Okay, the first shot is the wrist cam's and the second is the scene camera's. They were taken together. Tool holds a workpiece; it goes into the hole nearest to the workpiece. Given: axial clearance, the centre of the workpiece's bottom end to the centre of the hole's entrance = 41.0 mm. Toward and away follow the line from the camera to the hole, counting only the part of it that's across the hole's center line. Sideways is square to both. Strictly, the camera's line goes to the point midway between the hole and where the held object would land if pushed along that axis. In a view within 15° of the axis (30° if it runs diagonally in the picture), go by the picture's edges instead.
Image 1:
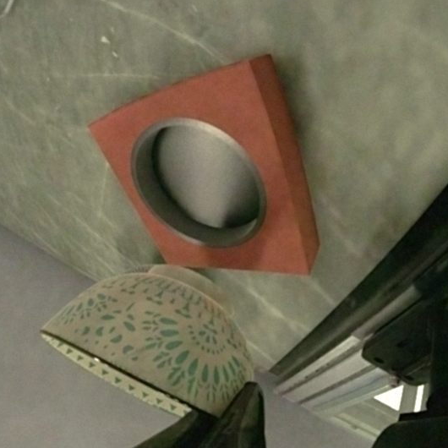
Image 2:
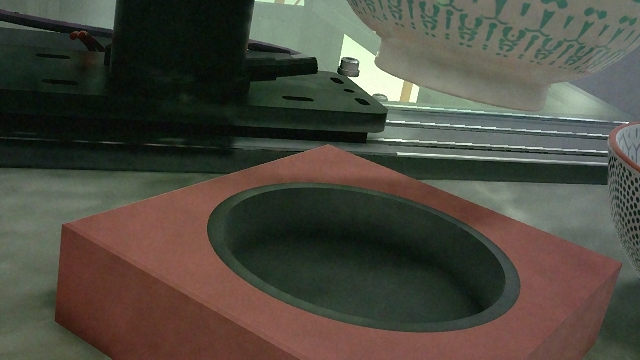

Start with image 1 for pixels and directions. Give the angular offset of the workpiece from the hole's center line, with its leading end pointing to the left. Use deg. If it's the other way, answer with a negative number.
6
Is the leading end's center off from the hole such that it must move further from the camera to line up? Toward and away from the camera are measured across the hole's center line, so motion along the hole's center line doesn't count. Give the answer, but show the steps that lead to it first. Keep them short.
Image 1: leading end at (190, 293), hole at (192, 190)
Image 2: leading end at (457, 86), hole at (364, 245)
Let g be the gap along the axis, d the offset away from image 1's camera, and s the offset to the right in image 1
s ≈ 35.4 mm
In image 1 it looks 42.8 mm out along the axis: 0.71 g + 0.7 d - 0.1 s = 42.8
In image 2 it looks 17.4 mm across the axis (right is positive): 0.98 d - 0.19 s = 17.4
Solving: g = 41.0 mm, d = 24.6 mm
Answer: no
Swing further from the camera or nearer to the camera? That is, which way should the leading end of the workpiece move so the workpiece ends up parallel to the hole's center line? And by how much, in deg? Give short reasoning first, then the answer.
Leading end at (190, 293)
50 mm back along its center line: (150, 372)
If it were straight, that would be at (143, 366)
The difference has a component of 1.8 px further from the camera
At about 0.5 px/mm, that's 1.8 / 0.5 = 3.6 mm
Its rear end leans asin(3.6 / 50) = 4° that way, so its leading end points nearer to the camera
Answer: further, 4°
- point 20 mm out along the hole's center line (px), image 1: (174, 209)
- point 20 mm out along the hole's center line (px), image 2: (378, 180)
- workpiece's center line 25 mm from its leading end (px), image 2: (481, 6)
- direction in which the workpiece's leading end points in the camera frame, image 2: [-0.24, 0.94, 0.25]
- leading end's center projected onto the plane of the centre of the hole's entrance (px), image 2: (427, 207)
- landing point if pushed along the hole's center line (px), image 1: (222, 247)
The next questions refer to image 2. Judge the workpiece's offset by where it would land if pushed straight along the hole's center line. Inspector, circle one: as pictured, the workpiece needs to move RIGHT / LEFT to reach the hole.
Left
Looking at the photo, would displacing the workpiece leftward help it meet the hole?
Yes
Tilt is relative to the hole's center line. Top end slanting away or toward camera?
away
